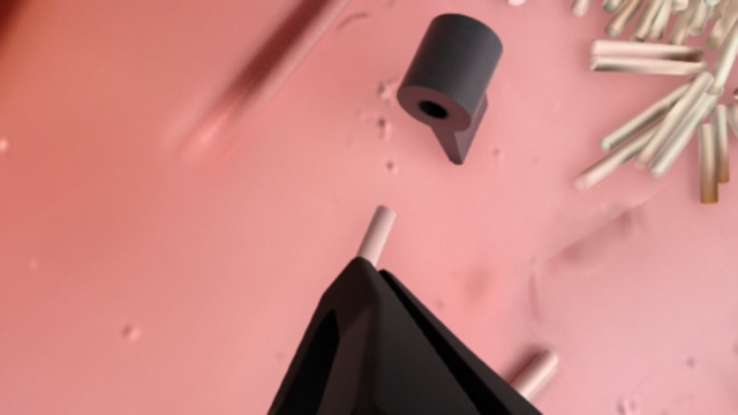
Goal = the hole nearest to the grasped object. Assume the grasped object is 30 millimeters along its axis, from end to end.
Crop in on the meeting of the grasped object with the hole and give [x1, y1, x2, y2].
[280, 70, 510, 300]
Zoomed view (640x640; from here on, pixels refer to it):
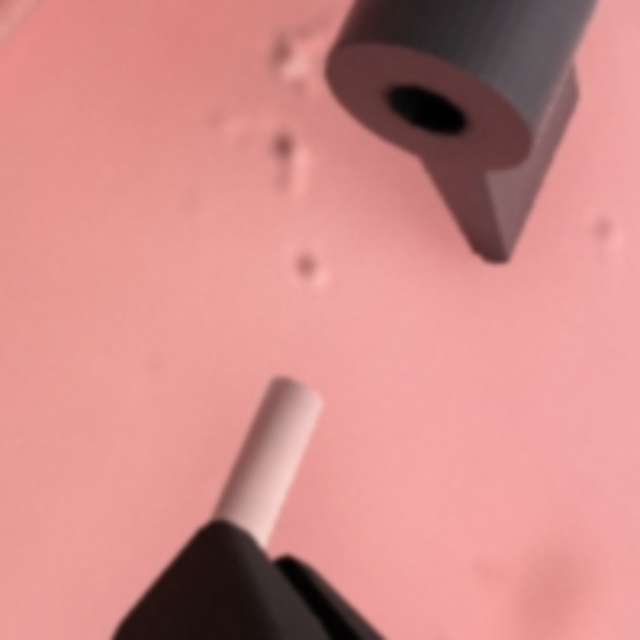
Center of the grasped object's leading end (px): [297, 387]
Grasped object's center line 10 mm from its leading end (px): [252, 494]
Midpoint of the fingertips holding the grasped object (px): [216, 594]
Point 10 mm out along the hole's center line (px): [382, 206]
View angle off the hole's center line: 64.3 degrees
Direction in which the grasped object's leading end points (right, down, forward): [0.38, -0.88, 0.28]
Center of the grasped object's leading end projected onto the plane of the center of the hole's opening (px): [425, 109]
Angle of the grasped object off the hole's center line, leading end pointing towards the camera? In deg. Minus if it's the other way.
-2.1
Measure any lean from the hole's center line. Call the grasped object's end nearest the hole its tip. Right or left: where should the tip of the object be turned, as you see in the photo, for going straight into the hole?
right
